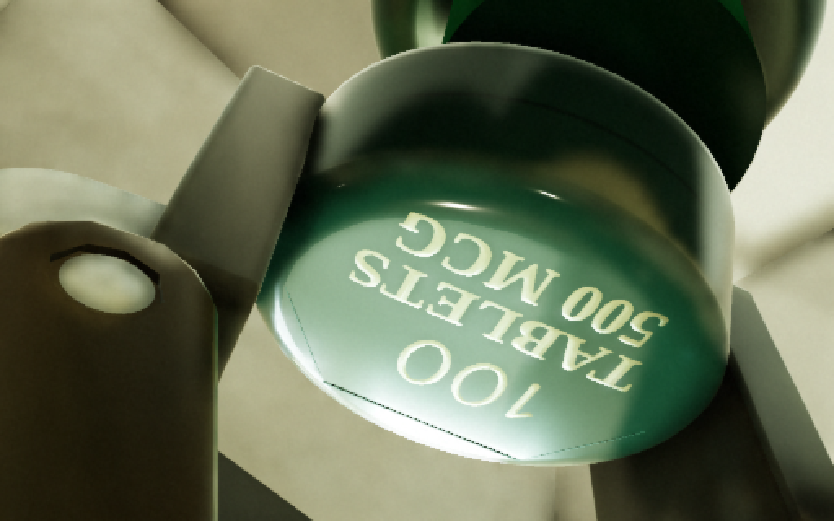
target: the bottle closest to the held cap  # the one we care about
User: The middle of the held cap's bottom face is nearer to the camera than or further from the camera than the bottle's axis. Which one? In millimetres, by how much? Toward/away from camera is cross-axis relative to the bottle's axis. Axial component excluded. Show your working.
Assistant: Leading end at (509, 213), bottle at (592, 121)
Gap along the axis ≈ 7.5 mm
Pushed straight on, it lands at (514, 169)
Its miss has a component of 50.6 px further from the camera
Scale that way ≈ 9.13 px/mm
Offset = 50.6 / 9.13 = 5.5 mm
Final answer: 5.5 mm further

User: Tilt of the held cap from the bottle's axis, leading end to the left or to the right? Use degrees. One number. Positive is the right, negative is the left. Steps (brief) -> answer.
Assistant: Leading end at (509, 213)
10 mm back along its center line: (486, 298)
If it were straight, that would be at (502, 282)
The difference has a component of 16.0 px to the left
At about 11.94 px/mm, that's 16.0 / 11.94 = 1.3 mm
Its back end leans asin(1.3 / 10) = 7° that way, so its leading end points to the right
Final answer: 7

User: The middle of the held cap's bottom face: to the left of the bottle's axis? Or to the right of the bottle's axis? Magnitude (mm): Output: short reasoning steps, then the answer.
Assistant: Leading end at (509, 213), bottle at (592, 121)
Gap along the axis ≈ 7.5 mm
Pushed straight on, it lands at (514, 169)
Its miss has a component of 75.6 px to the left
Scale that way ≈ 10.63 px/mm
Offset = 75.6 / 10.63 = 7.1 mm
Final answer: 7.1 mm left

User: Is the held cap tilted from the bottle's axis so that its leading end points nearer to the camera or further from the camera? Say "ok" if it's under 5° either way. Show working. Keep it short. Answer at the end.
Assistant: If it were straight, the held cap would be seen about 35° from end-on
It's seen about 48° from end-on
Its back end leans 48 - 35 = 13° further from the camera, so its leading end points nearer to the camera
Final answer: Nearer
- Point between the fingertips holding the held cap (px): (465, 257)
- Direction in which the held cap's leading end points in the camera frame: [0.25, -0.75, 0.61]
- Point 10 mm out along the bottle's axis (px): (592, 180)
